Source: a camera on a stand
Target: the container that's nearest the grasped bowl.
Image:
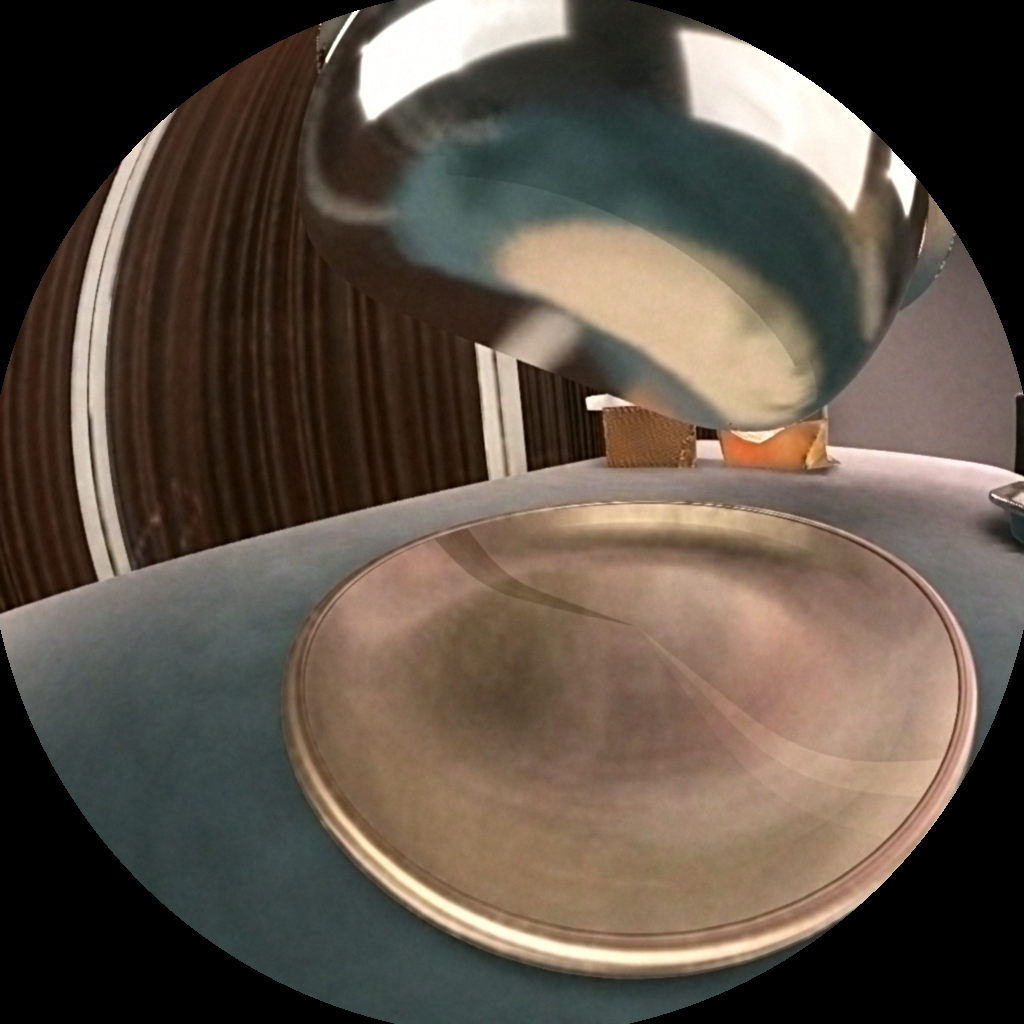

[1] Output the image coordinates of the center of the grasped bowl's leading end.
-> [540, 351]
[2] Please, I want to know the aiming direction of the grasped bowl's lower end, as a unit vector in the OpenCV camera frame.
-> [-0.36, 0.88, 0.31]
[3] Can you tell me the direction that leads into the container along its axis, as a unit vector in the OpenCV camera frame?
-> [0.09, 0.97, 0.23]
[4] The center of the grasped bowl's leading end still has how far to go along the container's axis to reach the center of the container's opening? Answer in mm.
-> 44 mm
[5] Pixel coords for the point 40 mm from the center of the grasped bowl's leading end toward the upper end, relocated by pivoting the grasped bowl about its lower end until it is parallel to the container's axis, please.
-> [520, 183]
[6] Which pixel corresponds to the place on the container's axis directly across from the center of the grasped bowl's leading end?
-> [631, 346]
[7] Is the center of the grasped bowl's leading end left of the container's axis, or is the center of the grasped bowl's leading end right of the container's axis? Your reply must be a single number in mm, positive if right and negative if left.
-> -17
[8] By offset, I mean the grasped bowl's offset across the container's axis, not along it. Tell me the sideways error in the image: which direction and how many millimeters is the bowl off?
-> Left, 17 mm
